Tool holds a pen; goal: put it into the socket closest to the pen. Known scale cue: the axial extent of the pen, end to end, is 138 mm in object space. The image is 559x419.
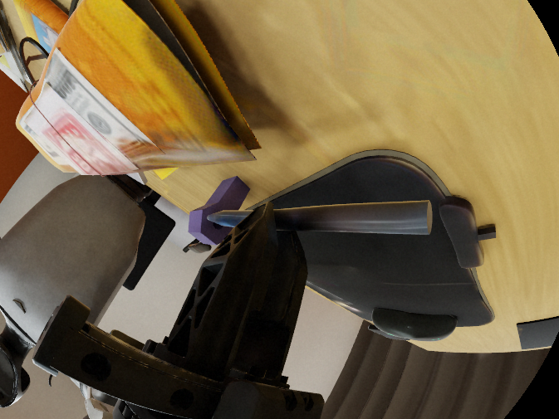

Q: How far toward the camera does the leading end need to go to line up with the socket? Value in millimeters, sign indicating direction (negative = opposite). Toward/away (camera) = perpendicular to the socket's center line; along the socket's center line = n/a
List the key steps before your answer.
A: Leading end at [209, 217], socket at [218, 223]
Gap along the axis ≈ 1.6 mm
Pushed straight in, it lands at [208, 217]
Its miss has a component of 9.5 px toward the camera
Scale that way ≈ 1.21 px/mm
Offset = 9.5 / 1.21 = 7.9 mm
So: -7.9
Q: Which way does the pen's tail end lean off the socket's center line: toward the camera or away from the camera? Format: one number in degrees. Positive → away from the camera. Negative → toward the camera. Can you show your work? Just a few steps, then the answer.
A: If it were straight, the pen would be seen about 28° from end-on
It's seen about 26° from end-on
Its tail end leans 28 - 26 = 2° toward the camera, so its leading end points away from the camera
So: -2
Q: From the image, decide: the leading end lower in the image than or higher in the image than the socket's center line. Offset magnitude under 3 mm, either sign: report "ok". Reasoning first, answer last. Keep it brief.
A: Leading end at [209, 217], socket at [218, 223]
Gap along the axis ≈ 1.6 mm
Pushed straight in, it lands at [208, 217]
Its miss has a component of 6.2 px up in the image
Scale that way ≈ 1.38 px/mm
Offset = 6.2 / 1.38 = 4.5 mm
So: Higher
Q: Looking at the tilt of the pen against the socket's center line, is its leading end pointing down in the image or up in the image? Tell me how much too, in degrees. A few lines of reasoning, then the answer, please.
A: Leading end at [209, 217]
50 mm back along its center line: [250, 218]
If it were straight, that would be at [252, 213]
The difference has a component of 4.4 px down in the image
At about 1.87 px/mm, that's 4.4 / 1.87 = 2.4 mm
Its tail end leans asin(2.4 / 50) = 3° that way, so its leading end points up in the image
So: Up, 3°
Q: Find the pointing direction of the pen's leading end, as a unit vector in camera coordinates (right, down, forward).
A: [-0.55, 0.08, 0.83]
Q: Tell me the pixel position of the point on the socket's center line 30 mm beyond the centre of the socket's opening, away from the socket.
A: [242, 222]
